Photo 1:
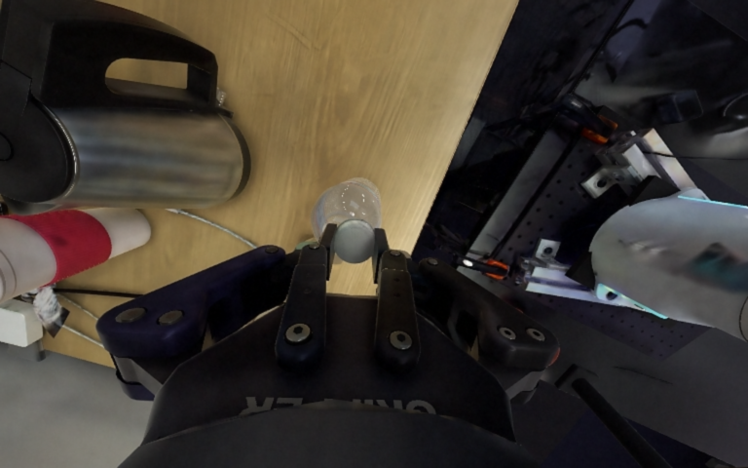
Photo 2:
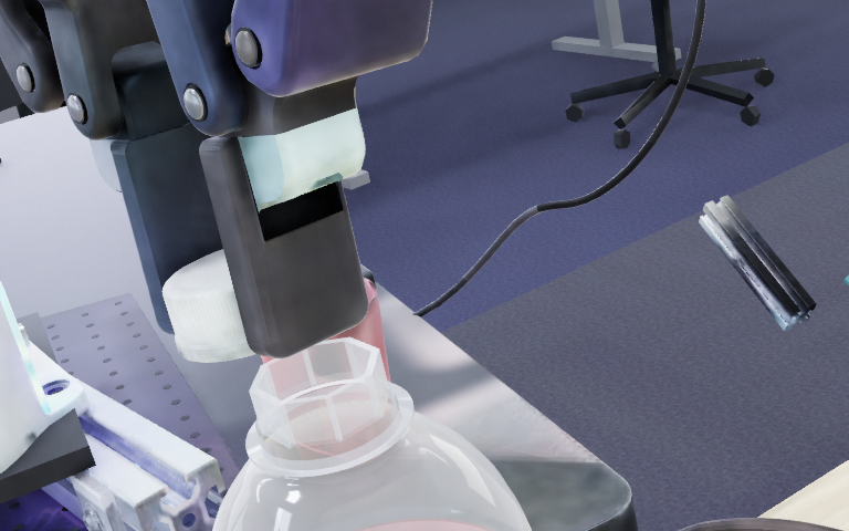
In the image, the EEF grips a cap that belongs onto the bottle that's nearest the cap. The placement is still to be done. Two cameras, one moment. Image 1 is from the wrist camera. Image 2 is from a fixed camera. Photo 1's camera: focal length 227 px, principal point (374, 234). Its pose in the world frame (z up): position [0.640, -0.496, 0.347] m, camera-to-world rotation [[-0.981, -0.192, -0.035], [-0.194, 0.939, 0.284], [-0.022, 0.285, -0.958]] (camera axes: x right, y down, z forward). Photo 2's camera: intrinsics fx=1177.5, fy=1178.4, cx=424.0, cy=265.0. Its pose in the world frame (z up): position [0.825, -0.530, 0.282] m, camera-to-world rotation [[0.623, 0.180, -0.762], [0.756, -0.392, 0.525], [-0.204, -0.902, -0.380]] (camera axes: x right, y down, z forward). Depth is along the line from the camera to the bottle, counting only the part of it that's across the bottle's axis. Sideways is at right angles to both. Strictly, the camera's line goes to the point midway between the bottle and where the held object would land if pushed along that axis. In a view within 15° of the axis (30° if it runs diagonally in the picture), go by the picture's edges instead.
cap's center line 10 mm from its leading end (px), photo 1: (354, 243)
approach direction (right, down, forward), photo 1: [0.02, -0.29, 0.96]
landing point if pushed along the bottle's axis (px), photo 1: (355, 235)
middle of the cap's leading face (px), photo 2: (257, 326)

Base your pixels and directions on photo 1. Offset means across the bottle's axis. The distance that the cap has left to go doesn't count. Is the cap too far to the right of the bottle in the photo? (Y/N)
Y

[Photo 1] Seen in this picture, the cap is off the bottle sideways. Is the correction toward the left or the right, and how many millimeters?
Toward the left, 12.2 mm
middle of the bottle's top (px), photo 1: (337, 235)
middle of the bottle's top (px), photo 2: (314, 369)
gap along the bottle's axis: 6.3 mm
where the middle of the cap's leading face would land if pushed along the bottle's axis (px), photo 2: (265, 356)
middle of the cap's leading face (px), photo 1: (355, 238)
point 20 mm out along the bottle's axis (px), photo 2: (286, 266)

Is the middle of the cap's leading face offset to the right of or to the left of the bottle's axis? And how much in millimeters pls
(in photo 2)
7.7 mm left

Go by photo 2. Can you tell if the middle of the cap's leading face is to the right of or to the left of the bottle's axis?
left
